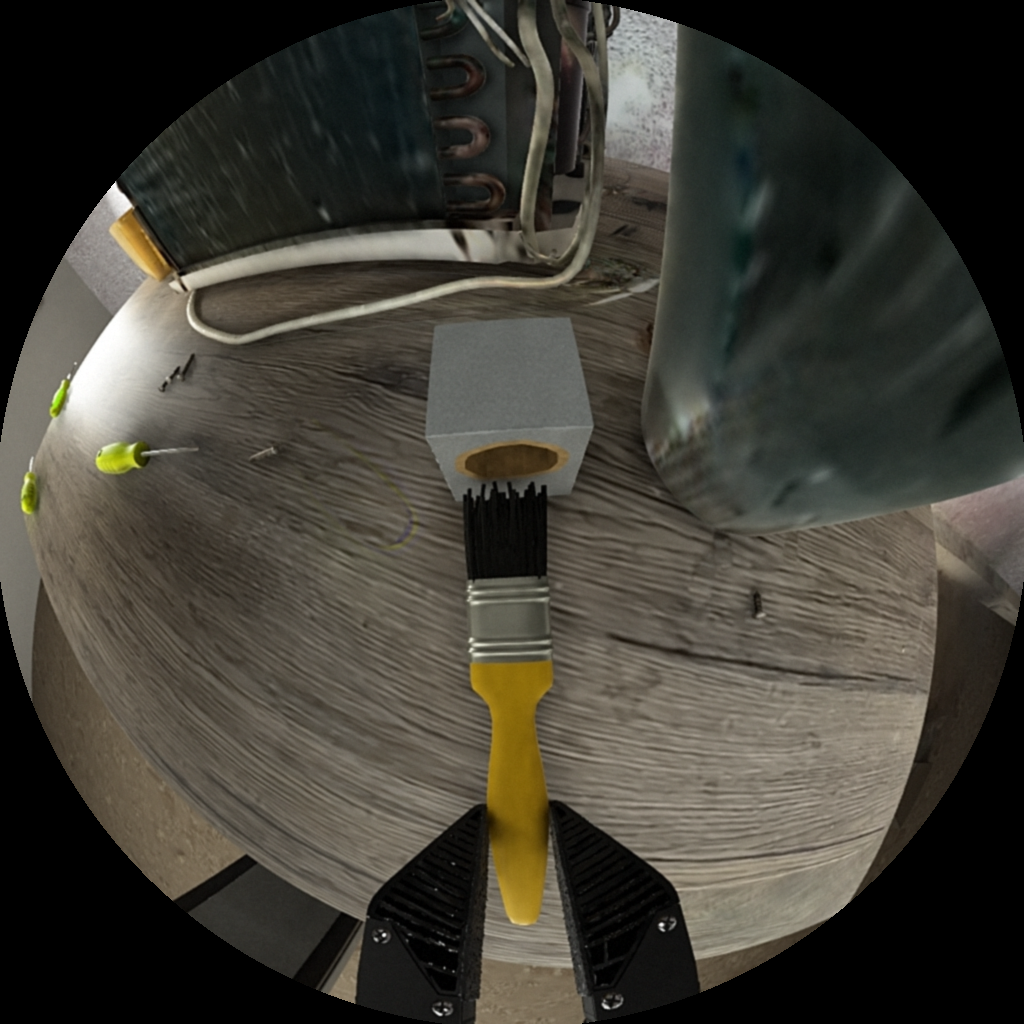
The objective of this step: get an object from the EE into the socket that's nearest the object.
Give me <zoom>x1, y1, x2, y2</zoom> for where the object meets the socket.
<zoom>310, 370, 720, 780</zoom>
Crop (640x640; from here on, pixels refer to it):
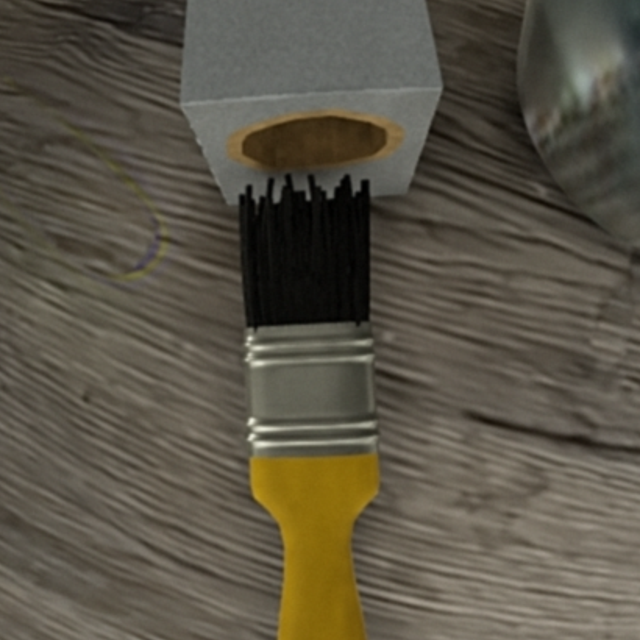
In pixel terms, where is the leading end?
(302, 185)
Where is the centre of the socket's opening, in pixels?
(313, 142)
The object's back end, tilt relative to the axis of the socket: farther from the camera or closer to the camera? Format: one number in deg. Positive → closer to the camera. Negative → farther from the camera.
0
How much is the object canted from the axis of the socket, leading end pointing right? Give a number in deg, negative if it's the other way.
+1
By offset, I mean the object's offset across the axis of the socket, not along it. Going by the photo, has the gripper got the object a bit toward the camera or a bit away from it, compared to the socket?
A bit away from the camera, 8 mm.
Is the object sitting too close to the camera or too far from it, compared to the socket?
Too far
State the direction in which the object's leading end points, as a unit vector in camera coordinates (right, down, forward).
[-0.04, -0.95, 0.31]
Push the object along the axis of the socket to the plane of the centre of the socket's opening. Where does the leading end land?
(301, 159)
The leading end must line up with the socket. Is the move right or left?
right
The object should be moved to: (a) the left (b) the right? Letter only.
b
